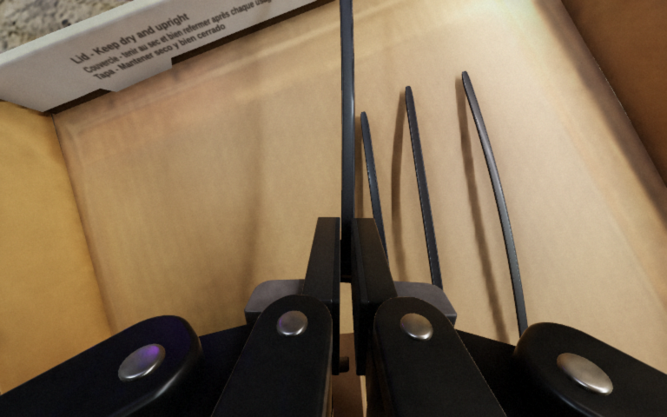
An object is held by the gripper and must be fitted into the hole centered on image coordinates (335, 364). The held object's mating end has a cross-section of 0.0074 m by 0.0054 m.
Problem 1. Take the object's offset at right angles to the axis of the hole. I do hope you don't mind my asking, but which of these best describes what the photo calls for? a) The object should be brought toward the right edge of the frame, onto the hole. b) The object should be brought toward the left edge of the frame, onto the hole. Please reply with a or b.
b

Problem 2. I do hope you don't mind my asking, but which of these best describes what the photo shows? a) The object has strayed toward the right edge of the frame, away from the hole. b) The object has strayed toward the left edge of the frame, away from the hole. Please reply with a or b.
a

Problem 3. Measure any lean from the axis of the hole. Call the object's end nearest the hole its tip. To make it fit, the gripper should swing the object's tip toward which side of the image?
Right

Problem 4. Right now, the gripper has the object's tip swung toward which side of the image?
Left

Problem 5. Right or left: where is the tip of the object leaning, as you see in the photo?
left

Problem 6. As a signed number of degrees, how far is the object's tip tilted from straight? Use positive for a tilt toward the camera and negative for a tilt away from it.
+8°
